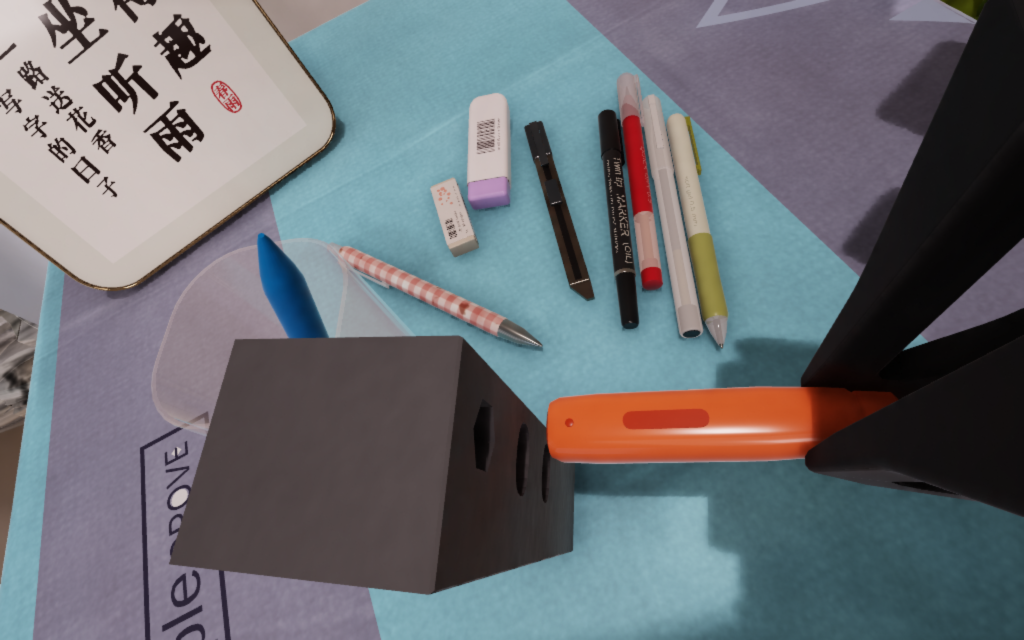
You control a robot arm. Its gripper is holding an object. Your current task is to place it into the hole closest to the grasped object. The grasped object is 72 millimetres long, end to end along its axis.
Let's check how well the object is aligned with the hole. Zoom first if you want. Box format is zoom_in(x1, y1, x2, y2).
zoom_in(460, 200, 860, 600)
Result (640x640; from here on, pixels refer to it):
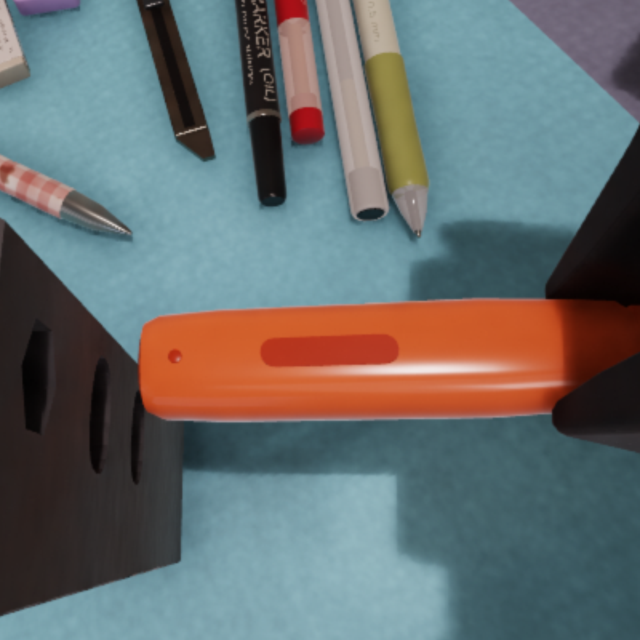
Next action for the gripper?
Swing the object's tail end 3° toward the bottom of the picture and 3° away from the viewer, pivoting on its leading end. Shift the object 7 mm toward the bottom of the picture and 2 mm toward the viewer. Then push it straight in.
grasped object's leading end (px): (143, 367)
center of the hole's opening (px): (100, 414)
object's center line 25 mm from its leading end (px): (314, 362)
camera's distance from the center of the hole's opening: 12.4 cm
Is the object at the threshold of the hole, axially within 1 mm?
no
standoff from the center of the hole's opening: 6 mm
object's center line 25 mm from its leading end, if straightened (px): (315, 372)
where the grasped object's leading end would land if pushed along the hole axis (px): (104, 366)
